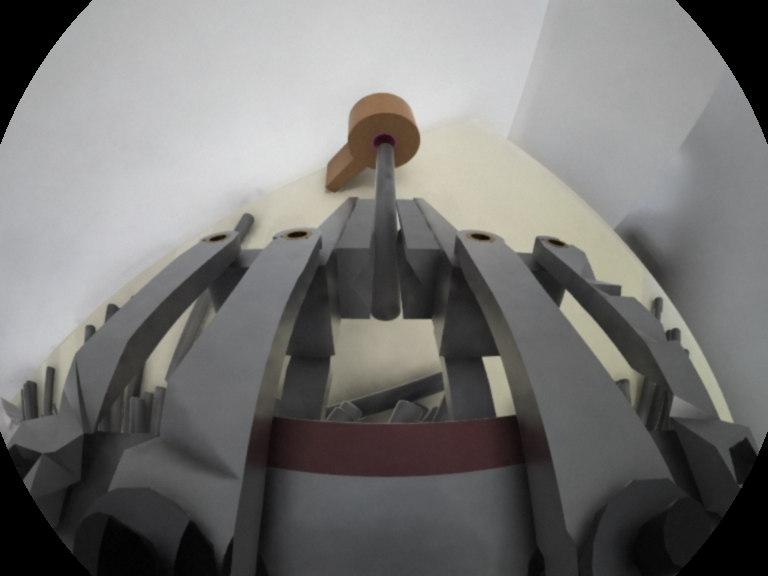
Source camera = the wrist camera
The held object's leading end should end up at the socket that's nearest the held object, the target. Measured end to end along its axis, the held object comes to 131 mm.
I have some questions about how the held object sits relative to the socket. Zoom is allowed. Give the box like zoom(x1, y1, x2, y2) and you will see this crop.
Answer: zoom(330, 100, 430, 200)
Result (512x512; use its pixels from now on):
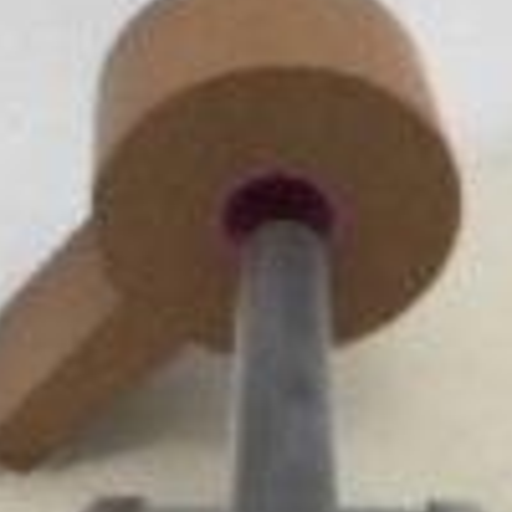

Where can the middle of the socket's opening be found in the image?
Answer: (278, 221)

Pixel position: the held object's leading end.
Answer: (283, 252)

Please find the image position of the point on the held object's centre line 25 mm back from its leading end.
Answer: (283, 336)

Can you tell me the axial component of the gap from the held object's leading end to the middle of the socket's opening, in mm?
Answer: 7.4 mm

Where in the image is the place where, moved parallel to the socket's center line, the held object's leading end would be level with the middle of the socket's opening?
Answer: (278, 222)

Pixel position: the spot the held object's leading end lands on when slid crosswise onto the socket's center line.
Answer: (282, 251)

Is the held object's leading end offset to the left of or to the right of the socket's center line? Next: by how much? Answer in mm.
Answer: right, 0.1 mm

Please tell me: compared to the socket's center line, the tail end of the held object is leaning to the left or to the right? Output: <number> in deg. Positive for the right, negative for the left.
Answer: -3

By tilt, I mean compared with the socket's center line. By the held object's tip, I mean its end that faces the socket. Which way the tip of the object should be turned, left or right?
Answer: It should be turned to the left.

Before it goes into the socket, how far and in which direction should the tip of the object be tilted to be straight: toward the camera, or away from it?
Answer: 11° toward the camera

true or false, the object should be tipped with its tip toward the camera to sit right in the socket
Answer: true
